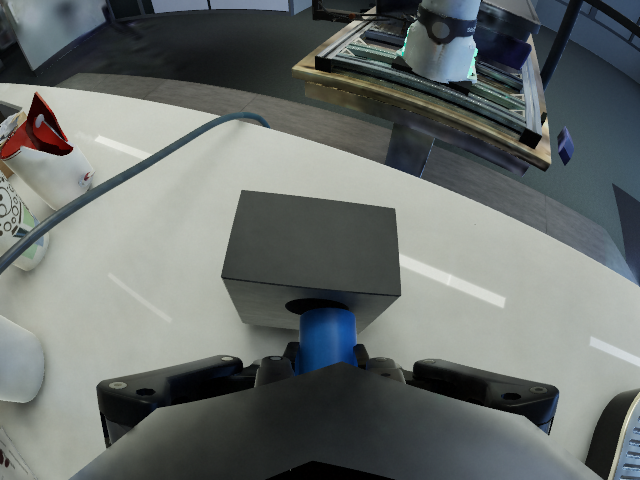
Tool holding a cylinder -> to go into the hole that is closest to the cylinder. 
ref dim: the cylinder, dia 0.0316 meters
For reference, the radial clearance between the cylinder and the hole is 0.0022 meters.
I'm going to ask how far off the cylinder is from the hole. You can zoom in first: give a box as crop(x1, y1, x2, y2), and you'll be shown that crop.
crop(270, 270, 420, 420)
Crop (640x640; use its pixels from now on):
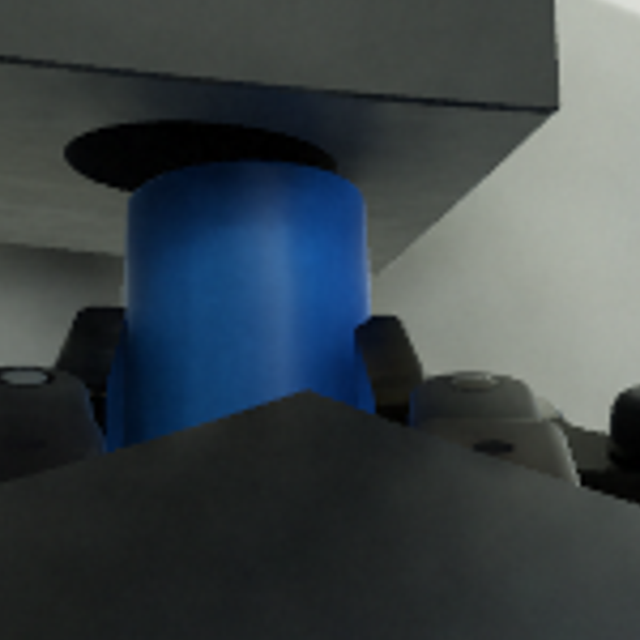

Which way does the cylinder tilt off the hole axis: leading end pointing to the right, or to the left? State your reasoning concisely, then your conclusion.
Leading end at [245, 204]
20 mm back along its center line: [246, 350]
If it were straight, that would be at [237, 353]
The difference has a component of 9.3 px to the right
At about 7.93 px/mm, that's 9.3 / 7.93 = 1.2 mm
Its tail end leans asin(1.2 / 20) = 3° that way, so its leading end points to the left
So: Left

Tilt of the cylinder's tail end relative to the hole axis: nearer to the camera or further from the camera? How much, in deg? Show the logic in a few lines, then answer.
If it were straight, the cylinder would be seen about 74° from end-on
It's seen about 69° from end-on
Its tail end leans 74 - 69 = 5° nearer to the camera, so its leading end points further from the camera
So: Nearer, 5°

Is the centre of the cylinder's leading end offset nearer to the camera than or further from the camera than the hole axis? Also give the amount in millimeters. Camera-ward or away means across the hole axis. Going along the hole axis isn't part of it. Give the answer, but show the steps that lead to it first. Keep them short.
Leading end at [245, 204], hole at [200, 165]
Gap along the axis ≈ 4.5 mm
Pushed straight in, it lands at [247, 172]
Its miss has a component of 3.2 px further from the camera
Scale that way ≈ 2.2 px/mm
Offset = 3.2 / 2.2 = 1.5 mm
So: Further, 1.5 mm
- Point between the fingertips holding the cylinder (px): [248, 392]
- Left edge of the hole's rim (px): [62, 156]
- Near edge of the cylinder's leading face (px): [249, 157]
